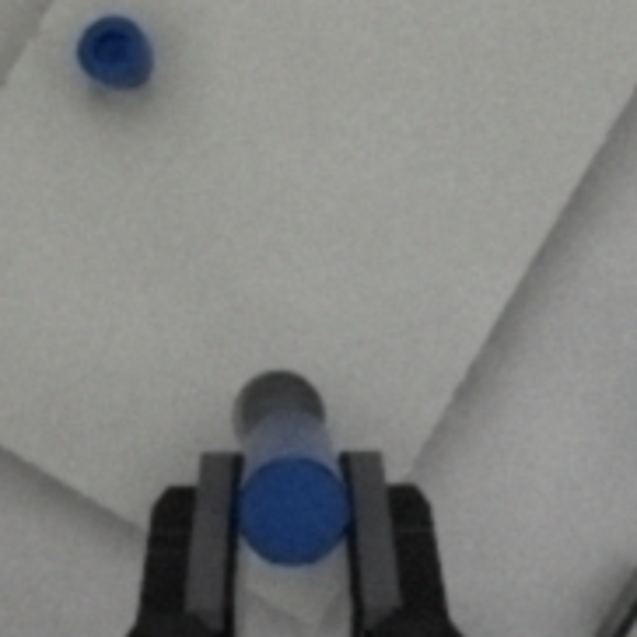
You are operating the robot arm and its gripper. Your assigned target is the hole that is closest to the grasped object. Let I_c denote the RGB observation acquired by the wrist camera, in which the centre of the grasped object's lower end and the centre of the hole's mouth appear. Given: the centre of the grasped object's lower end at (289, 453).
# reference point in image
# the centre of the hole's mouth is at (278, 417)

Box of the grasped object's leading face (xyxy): [245, 409, 333, 496]
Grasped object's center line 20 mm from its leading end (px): (290, 474)
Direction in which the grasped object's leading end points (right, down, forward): [-0.11, -0.25, 0.96]
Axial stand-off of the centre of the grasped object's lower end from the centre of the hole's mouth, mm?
Unclear when looking along the axis: roughly 0 to 15 mm. A side view would settle it.
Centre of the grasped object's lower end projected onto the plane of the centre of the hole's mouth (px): (291, 451)
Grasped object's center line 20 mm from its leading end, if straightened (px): (278, 462)
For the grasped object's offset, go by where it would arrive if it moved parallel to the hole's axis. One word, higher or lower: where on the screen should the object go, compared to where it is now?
higher
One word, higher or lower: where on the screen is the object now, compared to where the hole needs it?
lower
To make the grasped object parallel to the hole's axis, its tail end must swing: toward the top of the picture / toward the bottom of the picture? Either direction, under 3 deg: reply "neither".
Up
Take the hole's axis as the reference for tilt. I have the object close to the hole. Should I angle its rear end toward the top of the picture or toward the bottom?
Top
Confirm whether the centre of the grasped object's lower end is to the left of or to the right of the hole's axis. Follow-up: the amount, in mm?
Right, 2.5 mm
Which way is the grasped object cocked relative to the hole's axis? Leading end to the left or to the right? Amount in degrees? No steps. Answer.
Left, 6 deg
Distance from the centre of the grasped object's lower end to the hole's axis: 6.7 mm
